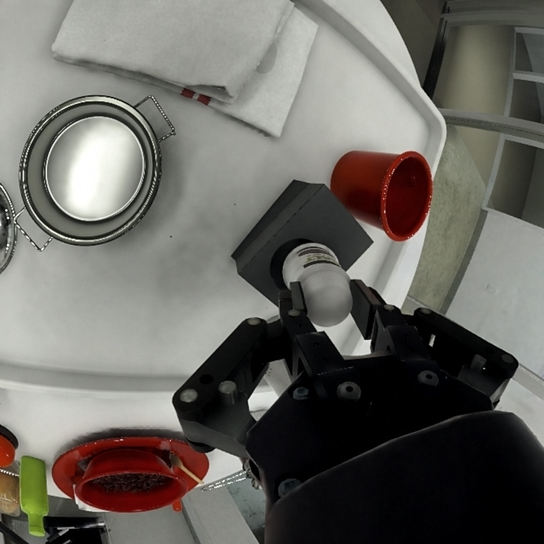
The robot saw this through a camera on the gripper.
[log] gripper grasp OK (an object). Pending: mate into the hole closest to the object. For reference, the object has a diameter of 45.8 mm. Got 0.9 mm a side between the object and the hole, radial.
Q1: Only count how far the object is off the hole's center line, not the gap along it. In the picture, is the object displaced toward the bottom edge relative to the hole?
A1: Yes
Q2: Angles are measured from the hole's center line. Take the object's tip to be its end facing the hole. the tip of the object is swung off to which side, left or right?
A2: right
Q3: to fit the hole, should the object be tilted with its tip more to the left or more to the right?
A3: left
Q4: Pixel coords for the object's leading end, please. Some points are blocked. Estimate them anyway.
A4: [311, 270]
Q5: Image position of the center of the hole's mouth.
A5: [298, 267]
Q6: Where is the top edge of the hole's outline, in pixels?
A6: [299, 238]
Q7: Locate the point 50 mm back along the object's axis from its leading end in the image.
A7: [323, 294]
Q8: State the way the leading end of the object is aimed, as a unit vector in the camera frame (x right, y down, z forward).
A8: [-0.02, -0.31, 0.95]
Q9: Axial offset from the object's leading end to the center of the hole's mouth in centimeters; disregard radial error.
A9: 0.57 cm
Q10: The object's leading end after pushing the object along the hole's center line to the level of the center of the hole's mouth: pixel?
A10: [309, 268]
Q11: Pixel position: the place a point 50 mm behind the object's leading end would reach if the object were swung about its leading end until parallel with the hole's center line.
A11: [334, 295]
